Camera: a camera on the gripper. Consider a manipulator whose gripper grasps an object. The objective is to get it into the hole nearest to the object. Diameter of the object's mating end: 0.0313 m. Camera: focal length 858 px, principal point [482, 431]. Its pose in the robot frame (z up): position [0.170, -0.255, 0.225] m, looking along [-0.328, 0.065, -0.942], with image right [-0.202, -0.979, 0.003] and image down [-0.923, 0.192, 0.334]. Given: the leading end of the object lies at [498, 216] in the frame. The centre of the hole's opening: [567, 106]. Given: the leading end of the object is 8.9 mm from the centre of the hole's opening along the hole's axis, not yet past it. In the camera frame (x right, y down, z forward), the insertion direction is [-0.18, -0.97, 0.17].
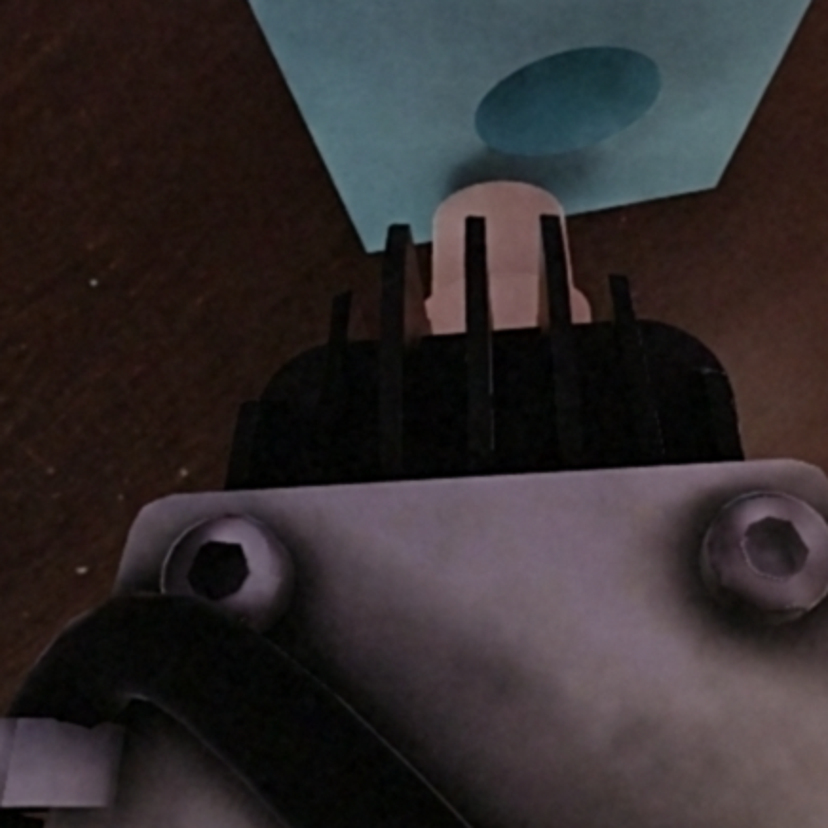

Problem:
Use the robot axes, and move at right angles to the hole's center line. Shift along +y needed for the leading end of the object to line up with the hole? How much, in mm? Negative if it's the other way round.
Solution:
-14.9
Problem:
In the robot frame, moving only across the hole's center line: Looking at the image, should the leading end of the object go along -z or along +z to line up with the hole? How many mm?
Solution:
+z, 15.8 mm
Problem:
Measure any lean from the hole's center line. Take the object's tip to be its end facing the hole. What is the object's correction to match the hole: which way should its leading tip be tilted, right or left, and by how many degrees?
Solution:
Left, 6 degrees
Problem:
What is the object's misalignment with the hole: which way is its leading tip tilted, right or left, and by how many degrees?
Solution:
Right, 6 degrees
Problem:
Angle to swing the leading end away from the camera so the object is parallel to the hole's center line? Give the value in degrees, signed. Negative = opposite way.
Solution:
-10
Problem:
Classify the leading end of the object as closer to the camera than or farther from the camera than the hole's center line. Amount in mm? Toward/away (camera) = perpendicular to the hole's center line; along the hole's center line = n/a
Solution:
Farther, 17.2 mm
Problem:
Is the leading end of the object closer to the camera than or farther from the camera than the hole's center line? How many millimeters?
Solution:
Farther, 17.2 mm
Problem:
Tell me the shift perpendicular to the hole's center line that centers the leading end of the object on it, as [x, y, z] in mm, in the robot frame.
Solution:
[8.7, -14.9, 15.8]
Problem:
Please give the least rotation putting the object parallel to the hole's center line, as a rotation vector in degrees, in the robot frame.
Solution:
[3, -9, 6]
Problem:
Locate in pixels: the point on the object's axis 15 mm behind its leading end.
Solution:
[502, 287]
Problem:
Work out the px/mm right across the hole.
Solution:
6.0
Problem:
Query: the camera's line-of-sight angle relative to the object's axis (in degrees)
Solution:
58°
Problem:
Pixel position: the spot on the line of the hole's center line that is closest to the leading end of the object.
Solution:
[577, 154]
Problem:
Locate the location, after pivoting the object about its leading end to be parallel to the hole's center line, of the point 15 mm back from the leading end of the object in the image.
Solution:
[513, 291]
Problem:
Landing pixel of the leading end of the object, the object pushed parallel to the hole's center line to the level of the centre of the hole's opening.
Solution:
[489, 173]
